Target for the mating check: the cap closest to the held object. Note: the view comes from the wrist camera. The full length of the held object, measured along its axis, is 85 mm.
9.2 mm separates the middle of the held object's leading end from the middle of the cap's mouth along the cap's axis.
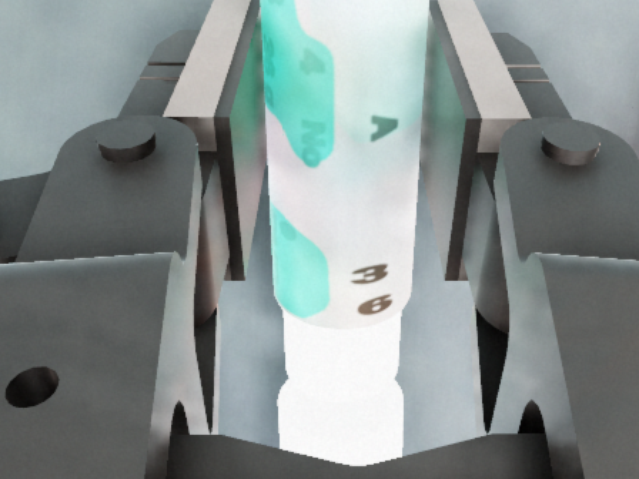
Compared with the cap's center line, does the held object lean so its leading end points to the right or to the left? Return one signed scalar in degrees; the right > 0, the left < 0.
-1
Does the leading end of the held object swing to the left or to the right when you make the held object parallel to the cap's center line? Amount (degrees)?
1° right
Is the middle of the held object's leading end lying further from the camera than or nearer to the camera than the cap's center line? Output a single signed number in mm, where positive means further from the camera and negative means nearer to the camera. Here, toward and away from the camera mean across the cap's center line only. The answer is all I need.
-2.2
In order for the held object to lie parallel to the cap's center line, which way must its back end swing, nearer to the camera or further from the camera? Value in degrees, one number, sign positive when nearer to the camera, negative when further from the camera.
-7
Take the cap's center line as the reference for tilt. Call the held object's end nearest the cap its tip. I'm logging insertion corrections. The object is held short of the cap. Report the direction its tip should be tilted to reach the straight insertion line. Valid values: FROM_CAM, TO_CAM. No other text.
TO_CAM
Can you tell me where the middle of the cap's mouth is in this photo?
[340, 396]
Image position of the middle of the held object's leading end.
[341, 362]
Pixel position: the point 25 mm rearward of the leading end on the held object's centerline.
[342, 244]
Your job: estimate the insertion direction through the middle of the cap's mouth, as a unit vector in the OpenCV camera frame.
[0.01, 0.94, 0.34]
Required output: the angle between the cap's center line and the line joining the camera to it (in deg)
53
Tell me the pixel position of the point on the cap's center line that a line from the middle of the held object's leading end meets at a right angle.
[339, 354]
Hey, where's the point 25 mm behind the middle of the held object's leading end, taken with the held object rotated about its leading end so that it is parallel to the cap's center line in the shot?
[340, 235]
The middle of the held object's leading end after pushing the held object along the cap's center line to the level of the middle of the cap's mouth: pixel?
[342, 404]
